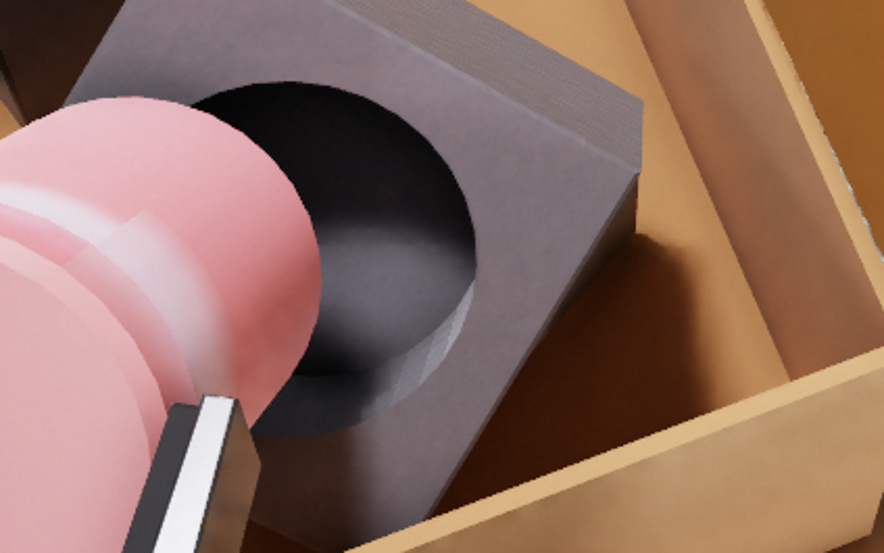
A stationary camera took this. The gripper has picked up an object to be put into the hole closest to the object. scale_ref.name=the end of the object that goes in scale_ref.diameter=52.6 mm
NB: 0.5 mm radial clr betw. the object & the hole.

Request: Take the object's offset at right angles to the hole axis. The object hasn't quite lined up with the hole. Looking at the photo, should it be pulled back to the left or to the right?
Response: It should be pulled back to the right.
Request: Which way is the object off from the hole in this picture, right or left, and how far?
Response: Left, 20 mm
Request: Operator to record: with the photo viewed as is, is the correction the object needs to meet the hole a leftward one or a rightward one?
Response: Rightward
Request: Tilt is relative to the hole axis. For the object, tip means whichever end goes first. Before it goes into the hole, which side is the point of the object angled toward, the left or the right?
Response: It's angled toward the right.
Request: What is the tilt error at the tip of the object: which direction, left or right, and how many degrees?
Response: Right, 7.5°
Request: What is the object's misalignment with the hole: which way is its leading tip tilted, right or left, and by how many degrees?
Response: Right, 7.5 degrees
